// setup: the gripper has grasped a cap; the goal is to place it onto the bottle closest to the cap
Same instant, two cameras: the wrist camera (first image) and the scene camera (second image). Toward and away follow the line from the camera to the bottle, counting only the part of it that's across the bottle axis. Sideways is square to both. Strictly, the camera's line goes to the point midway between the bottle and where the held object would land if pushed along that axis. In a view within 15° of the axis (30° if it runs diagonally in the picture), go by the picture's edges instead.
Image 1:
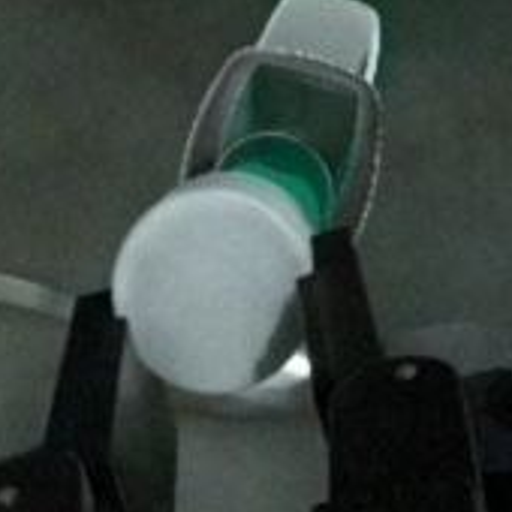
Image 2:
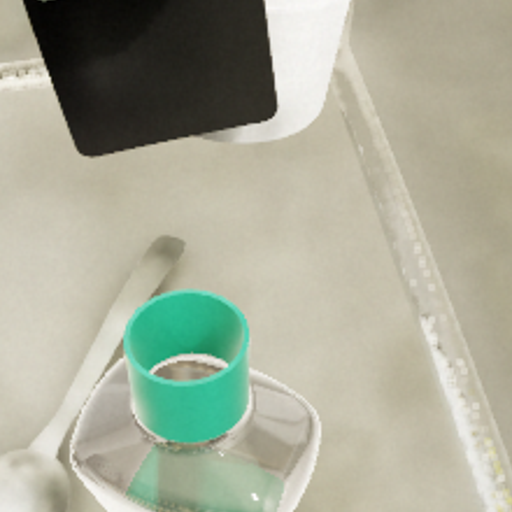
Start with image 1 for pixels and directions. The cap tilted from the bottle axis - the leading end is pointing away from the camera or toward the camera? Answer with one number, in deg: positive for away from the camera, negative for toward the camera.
7
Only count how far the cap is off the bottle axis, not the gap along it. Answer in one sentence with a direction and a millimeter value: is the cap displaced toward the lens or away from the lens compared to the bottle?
It is displaced 7.0 mm toward the lens.
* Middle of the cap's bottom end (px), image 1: (229, 264)
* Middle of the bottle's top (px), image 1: (262, 218)
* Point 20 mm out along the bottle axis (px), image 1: (248, 254)
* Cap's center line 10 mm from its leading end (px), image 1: (219, 279)
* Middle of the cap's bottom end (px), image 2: (228, 83)
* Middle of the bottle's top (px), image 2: (186, 335)
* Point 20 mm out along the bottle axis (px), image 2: (179, 243)
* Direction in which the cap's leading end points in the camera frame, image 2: [-0.24, 0.53, 0.82]
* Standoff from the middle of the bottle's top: 4.83 cm
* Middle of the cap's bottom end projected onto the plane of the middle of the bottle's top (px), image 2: (230, 342)
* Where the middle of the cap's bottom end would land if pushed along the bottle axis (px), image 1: (266, 173)
